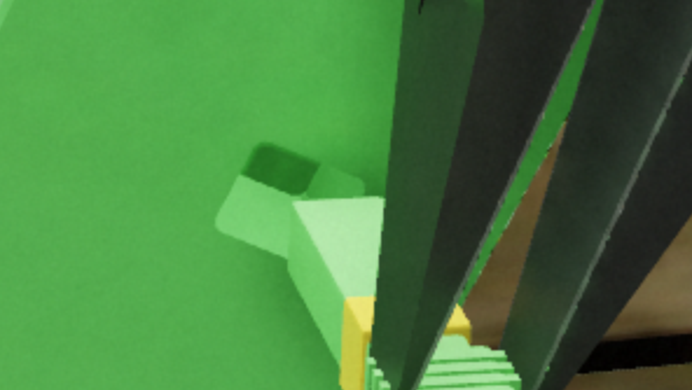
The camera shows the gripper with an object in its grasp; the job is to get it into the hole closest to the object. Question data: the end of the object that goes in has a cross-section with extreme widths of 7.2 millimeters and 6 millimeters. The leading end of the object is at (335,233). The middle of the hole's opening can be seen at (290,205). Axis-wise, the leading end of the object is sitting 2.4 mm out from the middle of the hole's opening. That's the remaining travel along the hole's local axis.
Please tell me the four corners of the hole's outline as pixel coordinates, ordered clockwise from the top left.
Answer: (258,137), (370,183), (321,272), (210,227)
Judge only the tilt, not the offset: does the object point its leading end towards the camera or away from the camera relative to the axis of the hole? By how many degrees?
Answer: Away, 1°
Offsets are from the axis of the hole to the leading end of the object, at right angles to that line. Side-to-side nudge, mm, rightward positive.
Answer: -3 mm
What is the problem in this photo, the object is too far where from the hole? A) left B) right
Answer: B
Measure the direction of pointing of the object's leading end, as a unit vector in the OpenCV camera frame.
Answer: [-0.16, -0.39, 0.91]
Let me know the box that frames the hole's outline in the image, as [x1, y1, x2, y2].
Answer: [210, 137, 370, 272]
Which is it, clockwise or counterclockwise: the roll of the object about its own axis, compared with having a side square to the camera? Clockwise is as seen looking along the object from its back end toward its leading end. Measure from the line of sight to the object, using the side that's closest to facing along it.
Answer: Clockwise
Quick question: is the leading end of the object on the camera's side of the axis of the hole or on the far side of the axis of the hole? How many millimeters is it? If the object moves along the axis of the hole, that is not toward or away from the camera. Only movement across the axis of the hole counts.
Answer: Far side, 2 mm
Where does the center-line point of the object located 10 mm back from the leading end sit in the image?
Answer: (366,289)
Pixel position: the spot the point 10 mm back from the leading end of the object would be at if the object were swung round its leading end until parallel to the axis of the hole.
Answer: (352,294)
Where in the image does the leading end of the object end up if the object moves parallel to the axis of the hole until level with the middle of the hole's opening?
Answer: (331,219)
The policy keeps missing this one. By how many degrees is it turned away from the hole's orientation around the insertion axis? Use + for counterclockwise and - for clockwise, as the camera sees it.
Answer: 24°
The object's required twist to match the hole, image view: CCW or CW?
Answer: CW
